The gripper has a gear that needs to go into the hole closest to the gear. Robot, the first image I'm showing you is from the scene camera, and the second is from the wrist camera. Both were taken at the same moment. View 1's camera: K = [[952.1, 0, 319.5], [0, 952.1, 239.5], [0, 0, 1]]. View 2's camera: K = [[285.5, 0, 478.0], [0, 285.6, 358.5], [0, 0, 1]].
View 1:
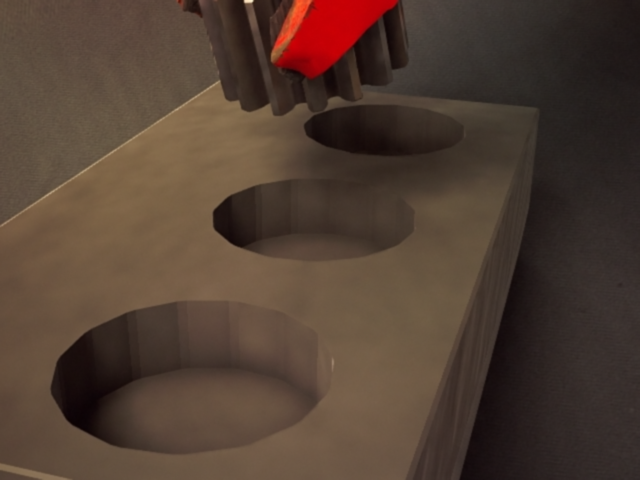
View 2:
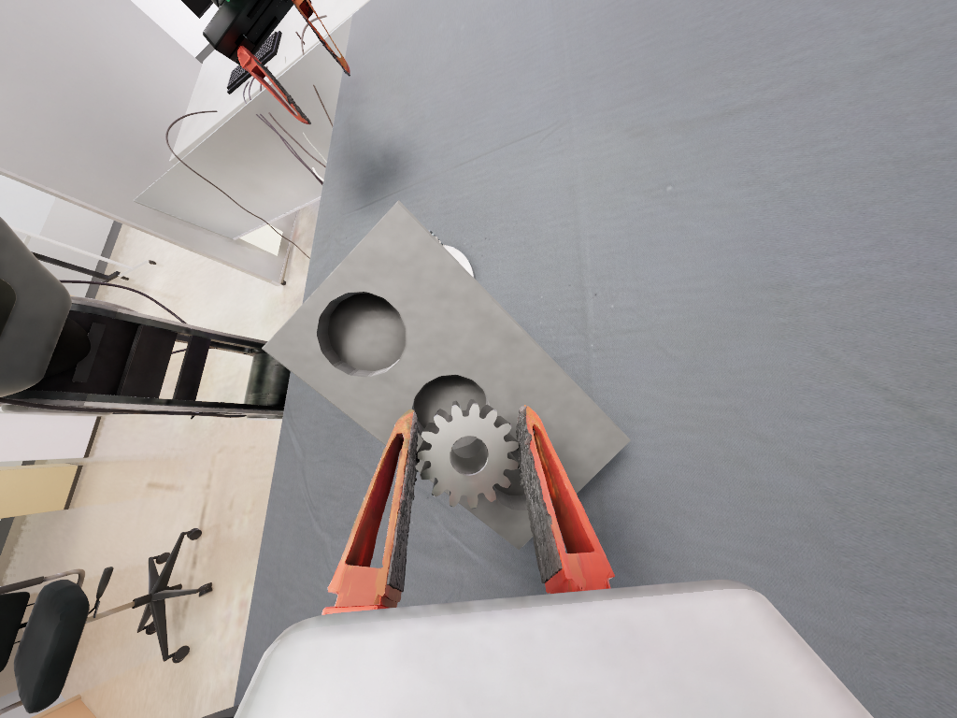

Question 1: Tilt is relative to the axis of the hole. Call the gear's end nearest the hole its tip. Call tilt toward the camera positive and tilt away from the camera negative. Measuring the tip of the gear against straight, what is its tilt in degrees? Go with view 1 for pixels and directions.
-9°

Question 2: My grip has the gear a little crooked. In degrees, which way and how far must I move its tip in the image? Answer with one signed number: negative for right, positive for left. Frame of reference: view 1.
12°

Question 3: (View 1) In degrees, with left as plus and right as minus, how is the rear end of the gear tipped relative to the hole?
+12°

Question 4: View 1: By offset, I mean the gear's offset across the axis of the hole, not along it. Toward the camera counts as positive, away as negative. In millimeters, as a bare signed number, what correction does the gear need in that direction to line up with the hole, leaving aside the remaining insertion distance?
7
